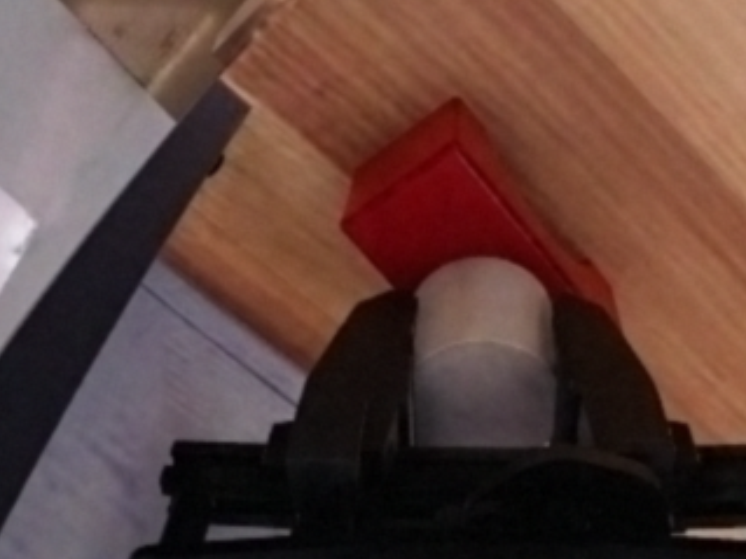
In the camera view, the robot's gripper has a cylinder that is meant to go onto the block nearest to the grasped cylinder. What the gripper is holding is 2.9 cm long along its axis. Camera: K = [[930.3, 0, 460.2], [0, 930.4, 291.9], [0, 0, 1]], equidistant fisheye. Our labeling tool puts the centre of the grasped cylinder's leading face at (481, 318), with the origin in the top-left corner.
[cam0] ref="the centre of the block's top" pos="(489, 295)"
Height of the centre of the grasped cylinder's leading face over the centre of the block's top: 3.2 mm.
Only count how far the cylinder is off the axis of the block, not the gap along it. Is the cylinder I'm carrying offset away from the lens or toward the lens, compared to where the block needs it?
It's offset away from the lens.

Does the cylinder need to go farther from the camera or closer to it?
Closer to the camera, by 3 mm.

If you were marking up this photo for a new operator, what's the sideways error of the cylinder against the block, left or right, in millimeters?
Left, 2 mm

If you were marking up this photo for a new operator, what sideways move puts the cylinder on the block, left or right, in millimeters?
Right, 2 mm

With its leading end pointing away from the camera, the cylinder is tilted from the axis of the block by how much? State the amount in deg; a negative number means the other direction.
-0.9

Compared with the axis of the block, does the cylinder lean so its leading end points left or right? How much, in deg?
0.4° right
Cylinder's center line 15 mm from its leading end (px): (481, 362)
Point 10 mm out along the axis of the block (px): (490, 321)
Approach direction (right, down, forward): [0.01, -0.50, 0.87]
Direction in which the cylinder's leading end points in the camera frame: [0.02, -0.51, 0.86]
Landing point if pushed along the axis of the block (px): (481, 310)
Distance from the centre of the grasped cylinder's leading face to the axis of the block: 4 mm
